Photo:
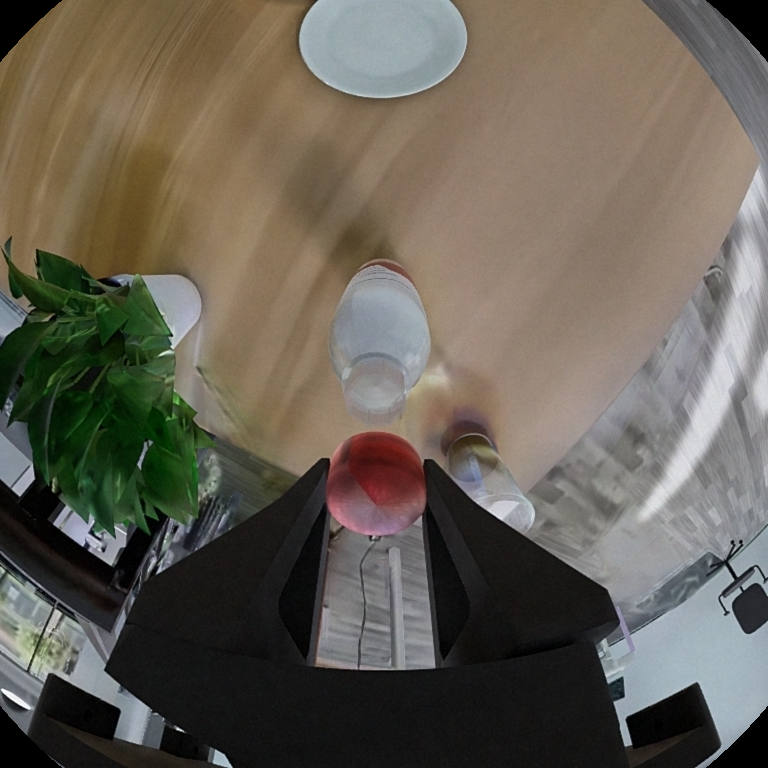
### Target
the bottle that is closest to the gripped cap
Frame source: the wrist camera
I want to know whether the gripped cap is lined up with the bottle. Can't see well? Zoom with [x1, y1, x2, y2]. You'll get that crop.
[260, 330, 460, 530]
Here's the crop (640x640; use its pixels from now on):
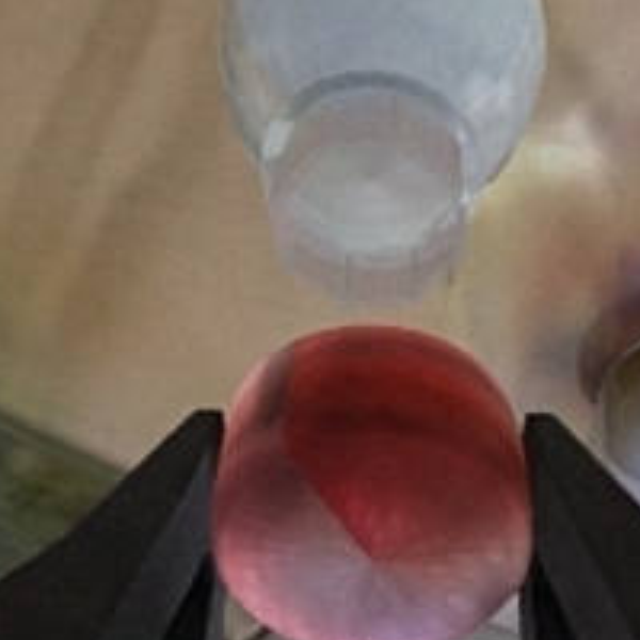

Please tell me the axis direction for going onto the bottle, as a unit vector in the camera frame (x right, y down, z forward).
[0.01, -0.47, 0.88]

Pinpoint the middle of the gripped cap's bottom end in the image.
(373, 449)

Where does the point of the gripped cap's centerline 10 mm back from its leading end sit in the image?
(373, 511)

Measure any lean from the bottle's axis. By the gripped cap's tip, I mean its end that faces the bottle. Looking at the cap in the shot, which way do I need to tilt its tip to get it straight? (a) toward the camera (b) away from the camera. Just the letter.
a

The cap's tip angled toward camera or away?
away

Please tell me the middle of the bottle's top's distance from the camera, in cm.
14.4 cm

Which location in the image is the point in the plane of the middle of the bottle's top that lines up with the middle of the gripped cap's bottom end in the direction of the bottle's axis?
(379, 273)

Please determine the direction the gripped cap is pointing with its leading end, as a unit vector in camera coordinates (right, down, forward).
[-0.01, -0.42, 0.91]

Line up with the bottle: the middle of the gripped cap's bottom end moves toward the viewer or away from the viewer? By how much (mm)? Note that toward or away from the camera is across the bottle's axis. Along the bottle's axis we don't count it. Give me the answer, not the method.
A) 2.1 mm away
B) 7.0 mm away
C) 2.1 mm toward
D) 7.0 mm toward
D

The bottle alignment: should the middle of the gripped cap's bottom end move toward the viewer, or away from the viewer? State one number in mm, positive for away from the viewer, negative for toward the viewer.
-7.0

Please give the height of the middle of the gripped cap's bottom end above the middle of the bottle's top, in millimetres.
34.6

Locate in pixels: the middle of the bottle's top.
(368, 228)

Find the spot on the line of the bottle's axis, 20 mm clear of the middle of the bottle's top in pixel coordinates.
(363, 318)

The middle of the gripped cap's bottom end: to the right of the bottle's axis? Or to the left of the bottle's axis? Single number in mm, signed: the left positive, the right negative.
-1.7

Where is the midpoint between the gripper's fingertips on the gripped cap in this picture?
(374, 457)
